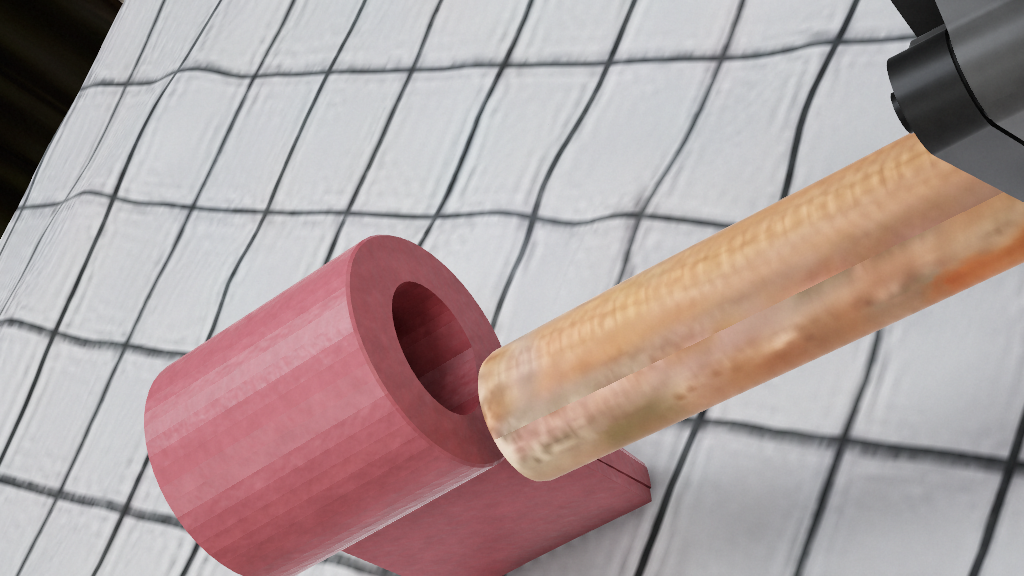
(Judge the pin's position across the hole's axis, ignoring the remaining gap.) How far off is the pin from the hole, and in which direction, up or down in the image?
18.9 mm down
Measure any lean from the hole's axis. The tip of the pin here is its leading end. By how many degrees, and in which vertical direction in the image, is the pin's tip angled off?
3° up
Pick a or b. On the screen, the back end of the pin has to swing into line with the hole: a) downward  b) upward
b
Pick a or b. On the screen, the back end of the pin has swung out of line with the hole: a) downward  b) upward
a
